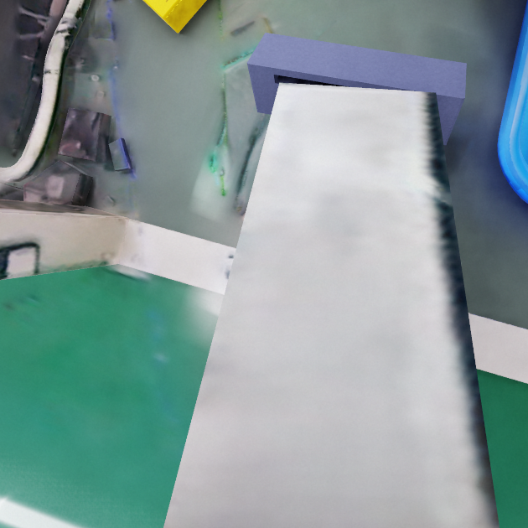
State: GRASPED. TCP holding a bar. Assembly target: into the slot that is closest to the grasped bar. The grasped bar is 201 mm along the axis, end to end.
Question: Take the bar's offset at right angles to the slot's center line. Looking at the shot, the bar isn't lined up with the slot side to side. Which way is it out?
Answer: Right
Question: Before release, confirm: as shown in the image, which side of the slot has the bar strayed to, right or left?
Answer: Right
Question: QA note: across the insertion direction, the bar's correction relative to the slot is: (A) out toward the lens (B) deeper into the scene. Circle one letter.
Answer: B
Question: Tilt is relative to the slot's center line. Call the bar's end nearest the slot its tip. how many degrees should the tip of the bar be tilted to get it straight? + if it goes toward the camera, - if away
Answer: +3°
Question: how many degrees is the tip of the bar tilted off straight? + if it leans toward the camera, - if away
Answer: -3°
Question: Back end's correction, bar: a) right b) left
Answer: b
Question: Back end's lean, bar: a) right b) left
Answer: a
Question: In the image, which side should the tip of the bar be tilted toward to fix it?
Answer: Right
